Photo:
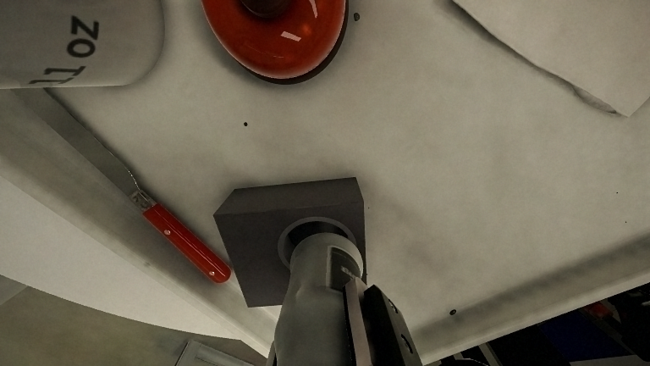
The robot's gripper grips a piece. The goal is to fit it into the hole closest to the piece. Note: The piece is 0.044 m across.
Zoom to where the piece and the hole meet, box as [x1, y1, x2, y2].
[180, 136, 410, 366]
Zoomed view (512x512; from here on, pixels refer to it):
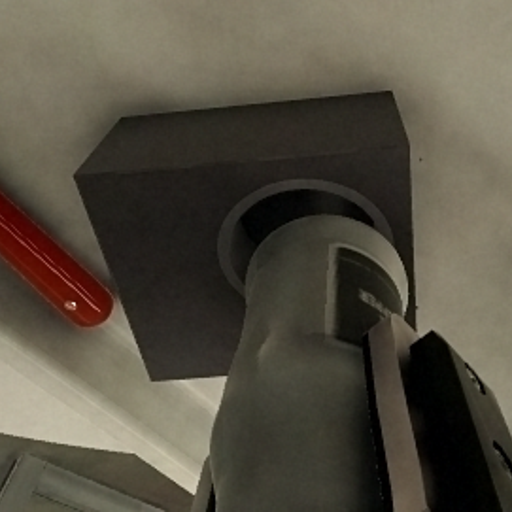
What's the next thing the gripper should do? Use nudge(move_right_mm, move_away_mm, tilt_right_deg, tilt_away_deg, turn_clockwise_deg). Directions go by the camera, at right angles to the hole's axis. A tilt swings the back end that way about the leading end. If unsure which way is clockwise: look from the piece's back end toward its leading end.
nudge(-5.9, -1.6, 3, 12, 0)
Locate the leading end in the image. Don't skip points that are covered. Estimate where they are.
(326, 286)
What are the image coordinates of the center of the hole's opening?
(306, 253)
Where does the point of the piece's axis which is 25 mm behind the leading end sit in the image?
(322, 352)
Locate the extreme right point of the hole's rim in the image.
(382, 254)
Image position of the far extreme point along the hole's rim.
(305, 309)
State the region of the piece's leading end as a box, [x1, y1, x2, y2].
[246, 212, 406, 355]
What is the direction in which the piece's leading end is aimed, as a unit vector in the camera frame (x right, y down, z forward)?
[0.04, -0.22, 0.97]
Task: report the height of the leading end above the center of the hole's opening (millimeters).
11.4
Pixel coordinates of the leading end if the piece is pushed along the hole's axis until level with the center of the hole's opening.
(325, 257)
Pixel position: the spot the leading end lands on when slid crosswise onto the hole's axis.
(304, 282)
